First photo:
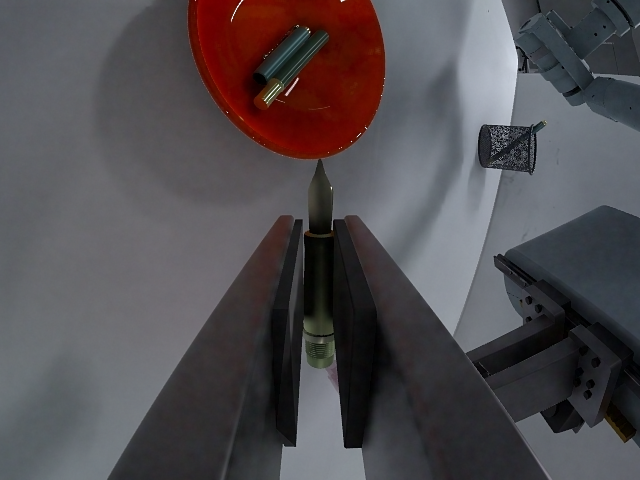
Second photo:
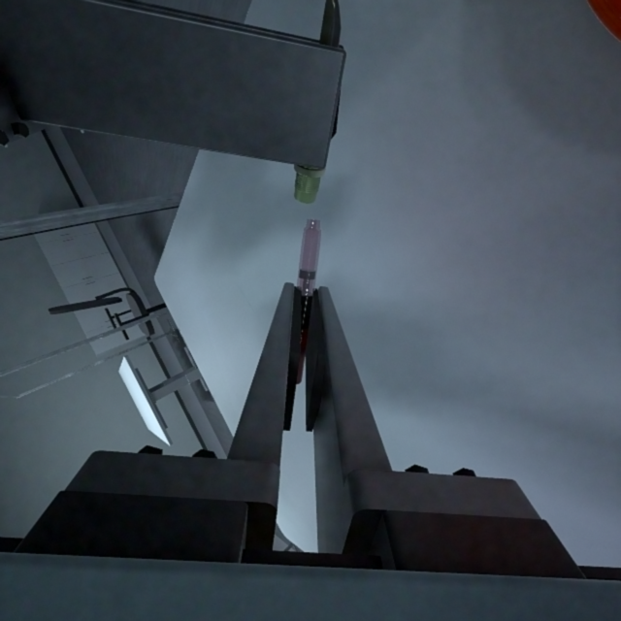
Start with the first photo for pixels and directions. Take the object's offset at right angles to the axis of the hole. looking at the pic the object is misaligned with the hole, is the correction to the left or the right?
to the left

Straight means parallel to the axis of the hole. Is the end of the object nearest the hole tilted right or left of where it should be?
left

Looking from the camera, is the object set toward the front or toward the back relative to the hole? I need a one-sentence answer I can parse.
It is set toward the back.

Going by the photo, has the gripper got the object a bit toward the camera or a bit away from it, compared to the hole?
A bit away from the camera, 4.8 mm.
